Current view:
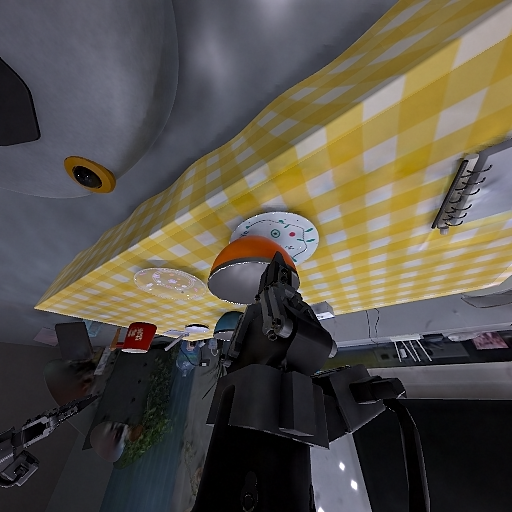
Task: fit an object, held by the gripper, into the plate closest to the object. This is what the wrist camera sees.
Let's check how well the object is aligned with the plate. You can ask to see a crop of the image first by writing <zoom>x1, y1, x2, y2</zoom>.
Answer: <zoom>170, 110, 390, 330</zoom>
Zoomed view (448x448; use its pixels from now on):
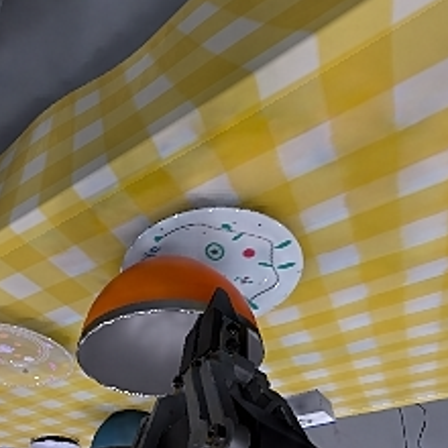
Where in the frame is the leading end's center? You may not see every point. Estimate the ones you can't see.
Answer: (170, 284)
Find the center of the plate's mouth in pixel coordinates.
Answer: (210, 281)
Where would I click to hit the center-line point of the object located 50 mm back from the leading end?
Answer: (170, 339)
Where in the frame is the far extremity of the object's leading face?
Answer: (173, 309)
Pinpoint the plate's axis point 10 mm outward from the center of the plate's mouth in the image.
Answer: (211, 290)
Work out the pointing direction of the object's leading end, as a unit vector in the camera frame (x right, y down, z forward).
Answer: [-0.02, -0.79, 0.61]
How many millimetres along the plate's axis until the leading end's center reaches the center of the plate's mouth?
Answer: 3.3 mm
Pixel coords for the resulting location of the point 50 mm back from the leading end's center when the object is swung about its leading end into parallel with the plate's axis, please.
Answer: (170, 339)
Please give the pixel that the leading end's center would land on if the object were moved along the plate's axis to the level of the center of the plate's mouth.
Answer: (169, 281)
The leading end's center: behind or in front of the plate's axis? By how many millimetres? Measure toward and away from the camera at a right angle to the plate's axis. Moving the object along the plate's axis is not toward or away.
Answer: Unclear from this view: somewhere between 5.0 mm in front and 6.0 mm behind. I'd look again from closer, or from another side.
